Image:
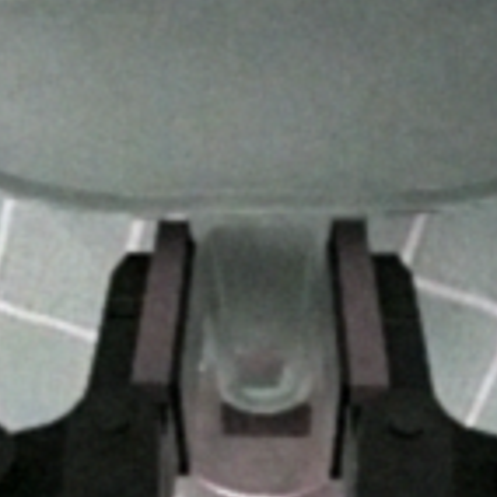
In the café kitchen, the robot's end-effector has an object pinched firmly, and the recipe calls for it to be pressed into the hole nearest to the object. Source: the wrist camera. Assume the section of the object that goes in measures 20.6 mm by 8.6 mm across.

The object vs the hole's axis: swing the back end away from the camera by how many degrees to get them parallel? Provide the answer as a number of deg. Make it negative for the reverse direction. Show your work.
Leading end at (263, 398)
50 mm back along its center line: (261, 290)
If it were straight, that would be at (258, 237)
The difference has a component of 46.7 px nearer to the camera
At about 3.69 px/mm, that's 46.7 / 3.69 = 12.7 mm
Its back end leans asin(12.7 / 50) = 15° that way, so its leading end points further from the camera
=> 15

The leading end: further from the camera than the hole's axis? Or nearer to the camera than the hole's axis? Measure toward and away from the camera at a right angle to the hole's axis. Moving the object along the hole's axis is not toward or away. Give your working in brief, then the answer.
Leading end at (263, 398), hole at (265, 419)
Gap along the axis ≈ 3.3 mm
Pushed straight in, it lands at (263, 407)
Its miss has a component of 12.0 px further from the camera
Scale that way ≈ 3.42 px/mm
Offset = 12.0 / 3.42 = 3.5 mm
=> Further

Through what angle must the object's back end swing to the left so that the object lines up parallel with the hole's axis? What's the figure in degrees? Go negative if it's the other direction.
0
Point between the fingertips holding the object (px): (261, 289)
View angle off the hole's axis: 36°
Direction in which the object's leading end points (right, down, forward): [0.11, 0.48, 0.87]
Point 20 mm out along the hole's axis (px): (264, 364)
